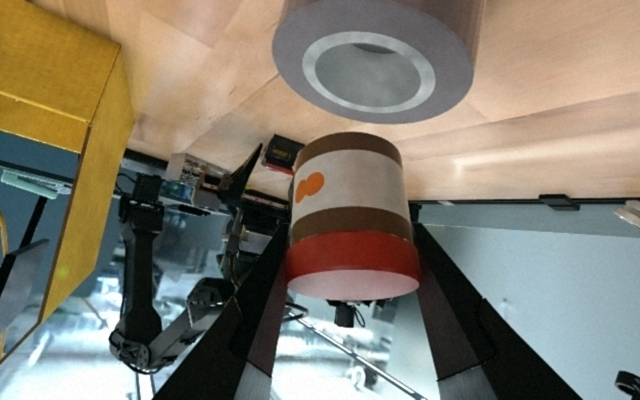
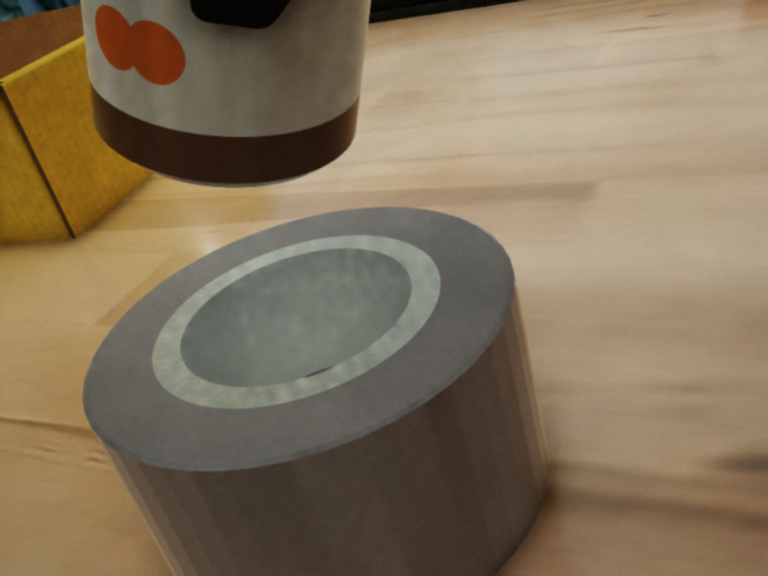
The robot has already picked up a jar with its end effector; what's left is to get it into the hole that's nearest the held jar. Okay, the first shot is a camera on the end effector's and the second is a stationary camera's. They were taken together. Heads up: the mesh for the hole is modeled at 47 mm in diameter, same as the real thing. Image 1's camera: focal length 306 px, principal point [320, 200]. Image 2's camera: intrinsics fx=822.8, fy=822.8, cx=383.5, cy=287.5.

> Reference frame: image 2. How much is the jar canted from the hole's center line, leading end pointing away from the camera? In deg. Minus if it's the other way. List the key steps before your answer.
If it were straight, the jar would be seen about 74° from end-on
It's seen about 61° from end-on
Its tail end leans 74 - 61 = 13° nearer to the camera, so its leading end points further from the camera
Final answer: 13
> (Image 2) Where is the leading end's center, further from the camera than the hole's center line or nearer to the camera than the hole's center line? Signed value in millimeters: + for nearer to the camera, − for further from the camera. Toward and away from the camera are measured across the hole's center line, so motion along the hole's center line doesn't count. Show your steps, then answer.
Image 2: leading end at [228, 124], hole at [295, 310]
Image 1: leading end at [347, 163], hole at [366, 80]
Let g be the gap along the axis, d the offset away from image 2's camera, and s the offset to the right in image 2
s ≈ 0.0 mm
In image 2 it looks 34.1 mm out along the axis: 0.87 g + 0.49 d = 34.1
In image 1 it looks 0.3 mm across the axis (right is positive): -1.0 d - 0.07 s = 0.3
Solving: g = 39.4 mm, d = -0.3 mm
Final answer: 0.3
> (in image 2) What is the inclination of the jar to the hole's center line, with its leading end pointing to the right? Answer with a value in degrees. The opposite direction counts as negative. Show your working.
Leading end at [228, 124]
10 mm back along its center line: [228, 70]
If it were straight, that would be at [208, 68]
The difference has a component of 18.6 px to the right
At about 6.05 px/mm, that's 18.6 / 6.05 = 3.1 mm
Its tail end leans asin(3.1 / 10) = 18° that way, so its leading end points to the left
Final answer: -18
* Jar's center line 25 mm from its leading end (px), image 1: [349, 216]
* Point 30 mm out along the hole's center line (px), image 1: [351, 142]
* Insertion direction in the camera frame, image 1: [0.23, -0.96, 0.16]
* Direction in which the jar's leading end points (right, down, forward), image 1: [0.02, -0.88, 0.48]
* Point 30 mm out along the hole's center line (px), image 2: [245, 172]
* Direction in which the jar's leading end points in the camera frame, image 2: [-0.12, 0.77, 0.62]
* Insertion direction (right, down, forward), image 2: [0.24, 0.83, 0.50]
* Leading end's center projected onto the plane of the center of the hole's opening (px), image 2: [295, 310]
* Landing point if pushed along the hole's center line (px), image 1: [366, 80]
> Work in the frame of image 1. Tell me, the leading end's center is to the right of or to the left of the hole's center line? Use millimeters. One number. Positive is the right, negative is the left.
0.3
